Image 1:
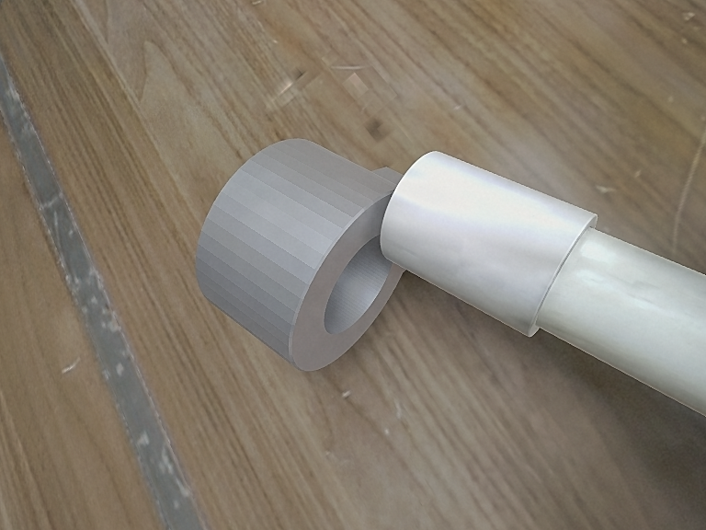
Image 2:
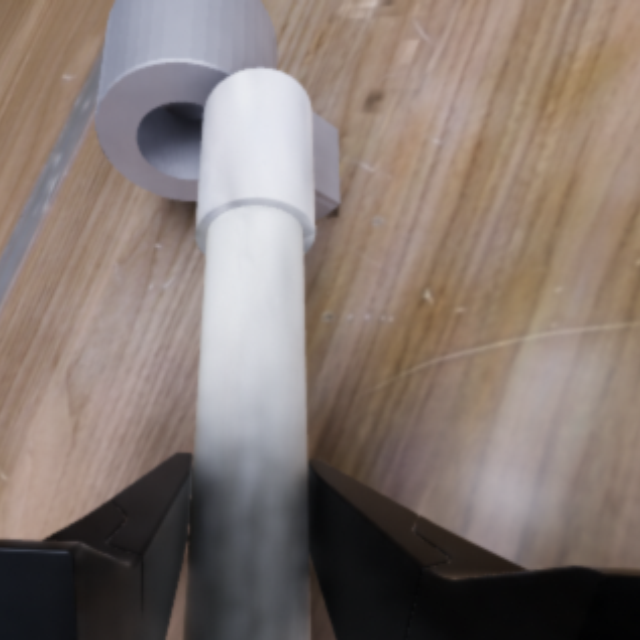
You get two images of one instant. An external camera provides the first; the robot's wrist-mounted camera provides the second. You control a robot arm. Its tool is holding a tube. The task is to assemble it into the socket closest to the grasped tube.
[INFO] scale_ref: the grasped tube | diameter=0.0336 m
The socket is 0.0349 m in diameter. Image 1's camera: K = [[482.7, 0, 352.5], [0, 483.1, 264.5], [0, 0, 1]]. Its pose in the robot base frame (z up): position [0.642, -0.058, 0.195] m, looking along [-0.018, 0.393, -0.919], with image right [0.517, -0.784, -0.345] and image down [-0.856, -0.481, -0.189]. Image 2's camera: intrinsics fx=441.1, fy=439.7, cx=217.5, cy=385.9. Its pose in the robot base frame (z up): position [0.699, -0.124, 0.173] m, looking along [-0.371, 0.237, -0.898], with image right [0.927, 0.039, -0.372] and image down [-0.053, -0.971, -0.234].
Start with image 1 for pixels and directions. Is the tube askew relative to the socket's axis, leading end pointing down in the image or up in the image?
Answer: down
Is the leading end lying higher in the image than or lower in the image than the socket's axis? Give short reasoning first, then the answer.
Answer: Leading end at [415, 207], socket at [361, 284]
Gap along the axis ≈ 3.8 mm
Pushed straight in, it lands at [404, 201]
Its miss has a component of 93.0 px up in the image
Scale that way ≈ 3.39 px/mm
Offset = 93.0 / 3.39 = 27.4 mm
Answer: higher
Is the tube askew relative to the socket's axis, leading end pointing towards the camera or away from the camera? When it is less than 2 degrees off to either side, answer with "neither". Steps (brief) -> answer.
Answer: If it were straight, the tube would be seen about 70° from end-on
It's seen about 66° from end-on
Its tail end leans 70 - 66 = 4° towards the camera, so its leading end points away from the camera
Answer: away
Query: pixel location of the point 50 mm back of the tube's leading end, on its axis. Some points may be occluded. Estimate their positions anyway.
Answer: [587, 289]
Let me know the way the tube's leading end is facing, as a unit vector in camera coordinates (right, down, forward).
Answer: [-0.77, -0.45, 0.46]
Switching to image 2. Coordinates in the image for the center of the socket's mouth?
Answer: [187, 145]
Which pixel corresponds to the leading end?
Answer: [257, 120]
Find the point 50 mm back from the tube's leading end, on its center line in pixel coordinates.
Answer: [254, 257]
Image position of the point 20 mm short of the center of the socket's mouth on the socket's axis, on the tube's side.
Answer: [183, 194]
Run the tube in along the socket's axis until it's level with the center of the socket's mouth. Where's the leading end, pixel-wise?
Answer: [257, 110]
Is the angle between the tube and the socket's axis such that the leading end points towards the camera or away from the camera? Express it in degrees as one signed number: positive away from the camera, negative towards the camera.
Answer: 4
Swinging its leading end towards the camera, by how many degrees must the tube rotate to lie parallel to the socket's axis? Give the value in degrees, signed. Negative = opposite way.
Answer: 4
